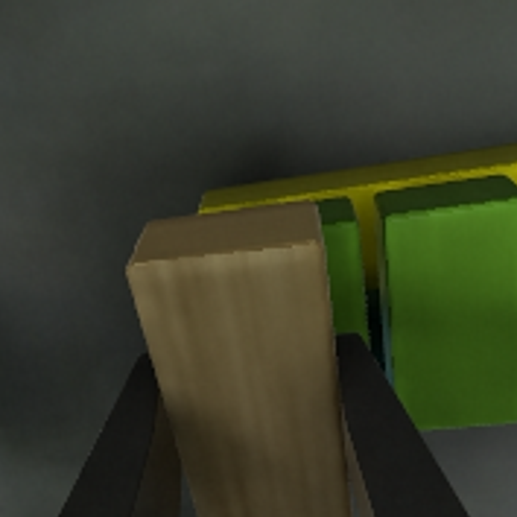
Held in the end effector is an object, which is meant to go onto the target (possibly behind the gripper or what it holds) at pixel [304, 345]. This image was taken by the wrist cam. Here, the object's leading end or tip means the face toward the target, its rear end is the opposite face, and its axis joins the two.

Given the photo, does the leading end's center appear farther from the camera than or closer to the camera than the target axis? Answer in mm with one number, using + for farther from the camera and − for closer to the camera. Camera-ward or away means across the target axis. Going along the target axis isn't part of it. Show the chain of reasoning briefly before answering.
Leading end at [255, 354], target at [304, 345]
Gap along the axis ≈ 25.1 mm
Pushed straight on, it lands at [259, 287]
Its miss has a component of 57.9 px closer to the camera
Scale that way ≈ 4.01 px/mm
Offset = 57.9 / 4.01 = 14.4 mm
Answer: -14.4
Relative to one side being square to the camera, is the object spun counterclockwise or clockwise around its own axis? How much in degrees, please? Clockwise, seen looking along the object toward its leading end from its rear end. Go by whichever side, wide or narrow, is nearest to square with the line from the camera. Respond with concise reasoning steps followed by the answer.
Across its leading end, its midline runs from [181, 362] to [332, 347]
Square to the camera, that would run from [179, 351] to [332, 358]
So it's rolled about 10° counterclockwise
Answer: counterclockwise, 10 degrees
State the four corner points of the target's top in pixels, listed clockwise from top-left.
[218, 237], [360, 218], [378, 437], [260, 446]
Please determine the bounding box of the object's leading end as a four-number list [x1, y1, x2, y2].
[143, 194, 345, 473]
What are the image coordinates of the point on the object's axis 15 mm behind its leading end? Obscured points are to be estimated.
[253, 414]
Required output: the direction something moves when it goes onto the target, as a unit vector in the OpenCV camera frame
[0.09, -0.46, 0.88]
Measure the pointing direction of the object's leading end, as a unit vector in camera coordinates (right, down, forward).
[0.08, -0.50, 0.86]
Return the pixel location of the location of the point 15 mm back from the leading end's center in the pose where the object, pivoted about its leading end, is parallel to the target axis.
[251, 411]
